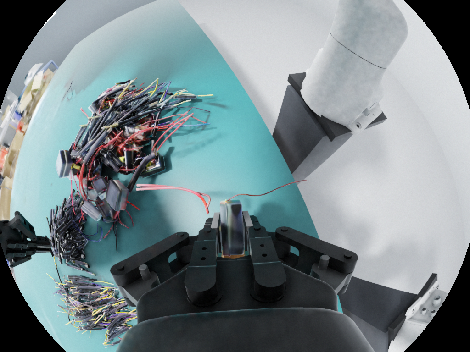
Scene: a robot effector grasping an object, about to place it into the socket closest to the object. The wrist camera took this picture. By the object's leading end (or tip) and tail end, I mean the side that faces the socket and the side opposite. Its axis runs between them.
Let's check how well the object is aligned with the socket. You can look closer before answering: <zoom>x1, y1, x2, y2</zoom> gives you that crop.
<zoom>180, 160, 340, 320</zoom>
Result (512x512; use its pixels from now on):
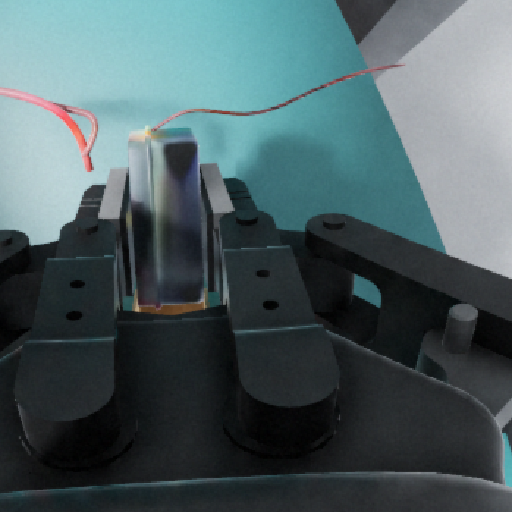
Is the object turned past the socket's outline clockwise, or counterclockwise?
counterclockwise
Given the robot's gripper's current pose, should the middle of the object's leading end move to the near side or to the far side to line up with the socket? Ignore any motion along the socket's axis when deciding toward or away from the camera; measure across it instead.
Far side
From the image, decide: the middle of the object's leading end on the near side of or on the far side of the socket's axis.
Near side
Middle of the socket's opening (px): (170, 311)
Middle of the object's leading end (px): (169, 291)
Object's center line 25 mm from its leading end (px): (164, 210)
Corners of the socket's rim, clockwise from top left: (138, 289), (203, 287), (208, 336), (131, 338)
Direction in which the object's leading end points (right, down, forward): [0.05, 1.00, 0.00]
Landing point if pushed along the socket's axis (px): (170, 320)
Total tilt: 2 degrees
